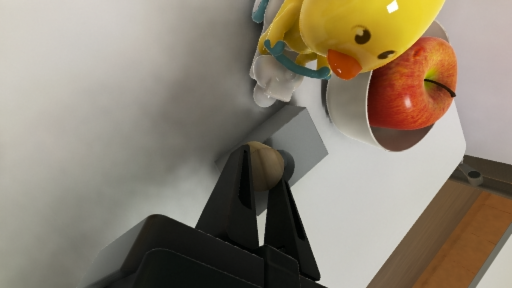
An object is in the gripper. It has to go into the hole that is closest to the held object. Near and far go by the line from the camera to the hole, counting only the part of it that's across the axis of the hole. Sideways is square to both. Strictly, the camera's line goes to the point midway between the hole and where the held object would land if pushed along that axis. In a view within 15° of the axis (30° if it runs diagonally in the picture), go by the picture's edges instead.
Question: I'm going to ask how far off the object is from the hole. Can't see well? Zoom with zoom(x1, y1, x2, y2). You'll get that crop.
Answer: zoom(150, 50, 330, 230)
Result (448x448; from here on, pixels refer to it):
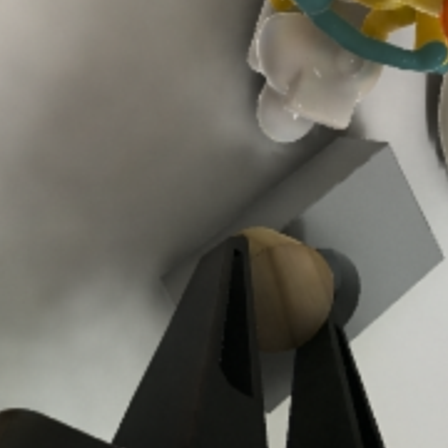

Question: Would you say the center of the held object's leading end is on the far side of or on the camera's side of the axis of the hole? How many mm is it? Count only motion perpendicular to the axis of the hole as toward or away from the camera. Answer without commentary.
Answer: camera's side, 24 mm

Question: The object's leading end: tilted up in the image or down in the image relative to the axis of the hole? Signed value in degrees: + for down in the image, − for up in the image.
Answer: 3
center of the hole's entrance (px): [316, 297]
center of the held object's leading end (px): [254, 276]
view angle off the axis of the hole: 36 degrees
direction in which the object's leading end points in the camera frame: [-0.40, -0.20, 0.89]
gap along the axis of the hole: 1 mm
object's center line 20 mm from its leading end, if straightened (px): [280, 299]
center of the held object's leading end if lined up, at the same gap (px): [318, 298]
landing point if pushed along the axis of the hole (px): [252, 275]
